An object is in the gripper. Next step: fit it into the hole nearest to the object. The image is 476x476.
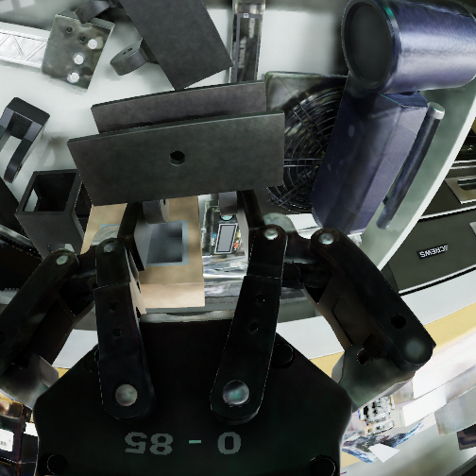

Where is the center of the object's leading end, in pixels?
[194, 213]
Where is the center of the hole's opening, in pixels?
[140, 243]
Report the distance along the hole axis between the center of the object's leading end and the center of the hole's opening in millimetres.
18.1 mm
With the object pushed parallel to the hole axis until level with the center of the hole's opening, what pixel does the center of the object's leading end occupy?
[195, 235]
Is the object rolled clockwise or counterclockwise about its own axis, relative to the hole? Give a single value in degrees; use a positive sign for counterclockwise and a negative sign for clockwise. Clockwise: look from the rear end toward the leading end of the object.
-1
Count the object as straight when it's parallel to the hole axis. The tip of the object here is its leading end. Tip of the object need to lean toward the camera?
No
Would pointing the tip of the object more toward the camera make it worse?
Yes
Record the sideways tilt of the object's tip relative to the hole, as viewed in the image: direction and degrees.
Right, 4°
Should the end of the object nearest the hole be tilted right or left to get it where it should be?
left
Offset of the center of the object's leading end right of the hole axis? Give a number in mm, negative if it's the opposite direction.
29.3
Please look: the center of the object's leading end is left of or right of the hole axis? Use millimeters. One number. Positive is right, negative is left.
29.3
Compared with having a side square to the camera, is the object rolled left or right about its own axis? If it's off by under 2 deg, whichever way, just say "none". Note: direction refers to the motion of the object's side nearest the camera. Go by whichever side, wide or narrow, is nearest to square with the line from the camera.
Left
